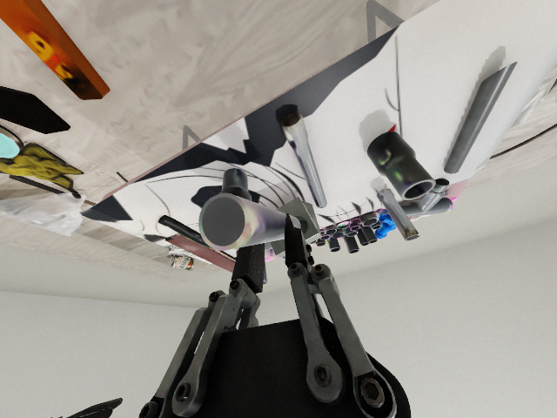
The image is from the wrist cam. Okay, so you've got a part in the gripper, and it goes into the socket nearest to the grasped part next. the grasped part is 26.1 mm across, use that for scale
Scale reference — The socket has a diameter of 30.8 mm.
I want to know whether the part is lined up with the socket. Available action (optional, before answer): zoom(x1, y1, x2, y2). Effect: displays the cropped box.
zoom(240, 180, 340, 280)
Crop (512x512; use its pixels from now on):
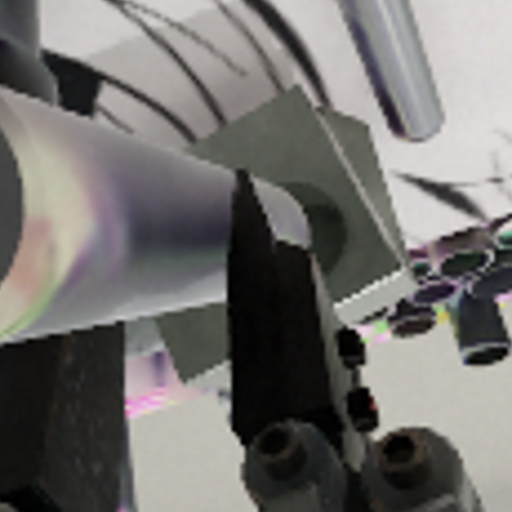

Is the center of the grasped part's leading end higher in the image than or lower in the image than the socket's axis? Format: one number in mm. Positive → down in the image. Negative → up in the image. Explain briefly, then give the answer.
Leading end at (254, 237), socket at (292, 234)
Gap along the axis ≈ 49.8 mm
Pushed straight in, it lands at (300, 266)
Its miss has a component of 31.8 px down in the image
Scale that way ≈ 3.45 px/mm
Offset = 31.8 / 3.45 = 9.2 mm
Answer: +9.2

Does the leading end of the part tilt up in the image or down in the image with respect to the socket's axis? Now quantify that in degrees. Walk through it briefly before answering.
Leading end at (254, 237)
50 mm back along its center line: (197, 232)
If it were straight, that would be at (185, 193)
The difference has a component of 39.9 px down in the image
At about 5.31 px/mm, that's 39.9 / 5.31 = 7.5 mm
Its rear end leans asin(7.5 / 50) = 9° that way, so its leading end points up in the image
Answer: Up, 9°

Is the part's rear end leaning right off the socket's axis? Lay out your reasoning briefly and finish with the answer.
Leading end at (254, 237)
50 mm back along its center line: (197, 232)
If it were straight, that would be at (185, 193)
The difference has a component of 11.0 px right
At about 5.12 px/mm, that's 11.0 / 5.12 = 2.1 mm
Its rear end leans asin(2.1 / 50) = 2° that way, so its leading end points left
Answer: Yes
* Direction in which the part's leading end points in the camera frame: [0.27, 0.11, 0.96]
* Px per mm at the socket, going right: 3.4
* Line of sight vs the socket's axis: 16°
